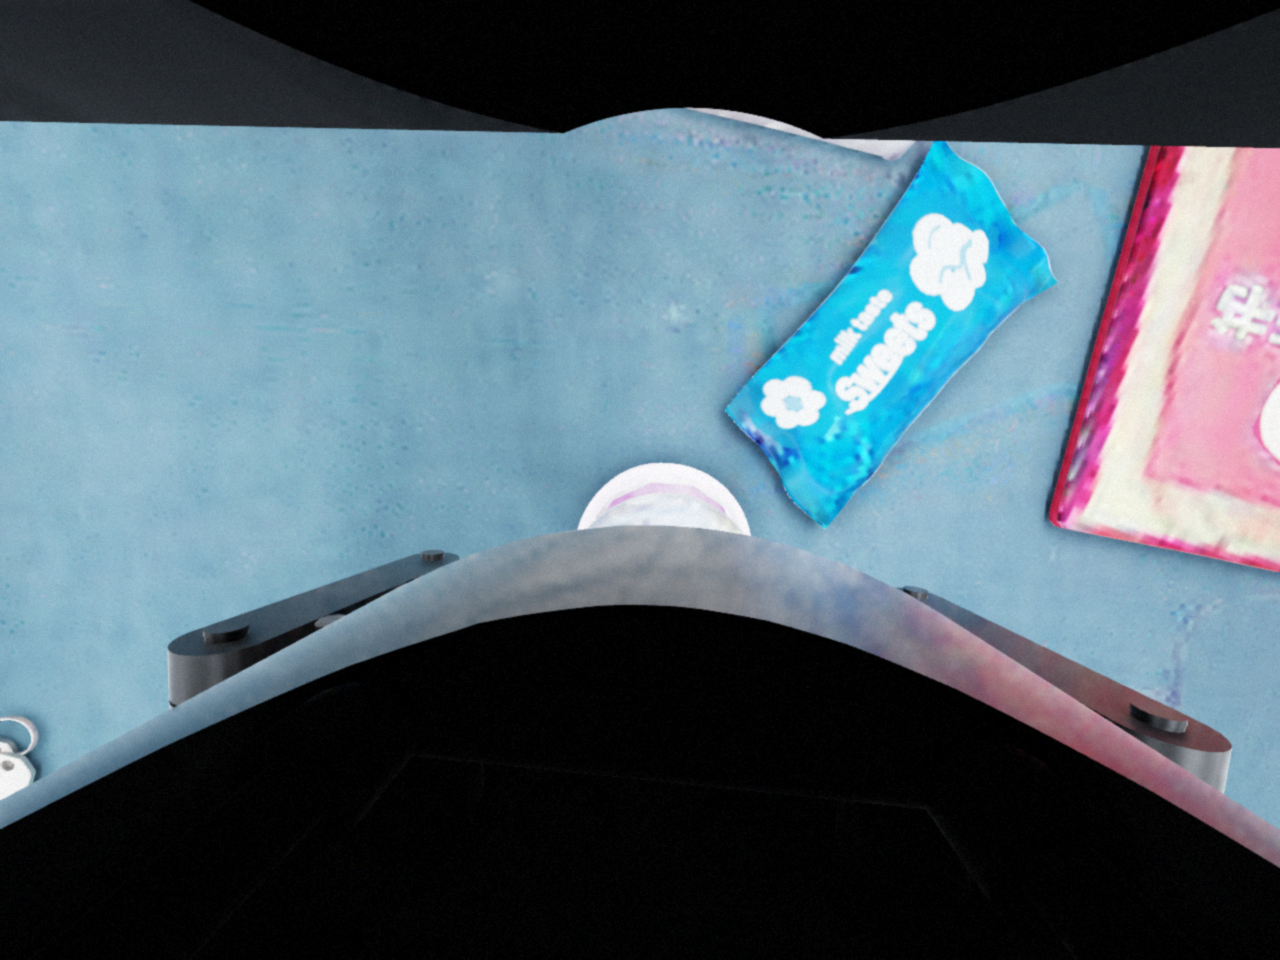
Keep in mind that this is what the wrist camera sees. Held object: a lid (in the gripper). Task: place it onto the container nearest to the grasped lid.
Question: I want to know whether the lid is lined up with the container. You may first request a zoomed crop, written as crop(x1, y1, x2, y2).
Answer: crop(480, 400, 870, 790)
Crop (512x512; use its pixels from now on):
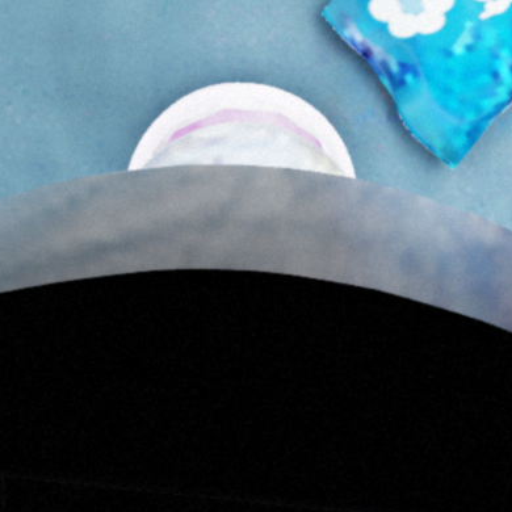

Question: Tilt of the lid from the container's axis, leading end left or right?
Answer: Right
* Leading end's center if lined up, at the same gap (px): (244, 216)

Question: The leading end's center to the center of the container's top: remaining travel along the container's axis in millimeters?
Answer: Can't tell exactly when looking along the axis: probably 0 to 8 mm. A side view would settle it.
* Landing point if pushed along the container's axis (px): (241, 243)
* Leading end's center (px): (242, 247)

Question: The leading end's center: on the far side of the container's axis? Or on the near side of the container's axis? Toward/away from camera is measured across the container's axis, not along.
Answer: Far side

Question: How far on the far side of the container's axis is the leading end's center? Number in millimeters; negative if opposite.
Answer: 7.1

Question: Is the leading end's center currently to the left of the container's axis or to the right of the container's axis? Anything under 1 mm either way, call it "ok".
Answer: Left

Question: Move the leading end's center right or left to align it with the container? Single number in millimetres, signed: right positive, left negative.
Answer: 2.7
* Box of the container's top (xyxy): [133, 103, 352, 319]
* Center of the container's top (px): (243, 213)
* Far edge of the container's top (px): (275, 316)
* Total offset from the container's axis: 7.6 mm
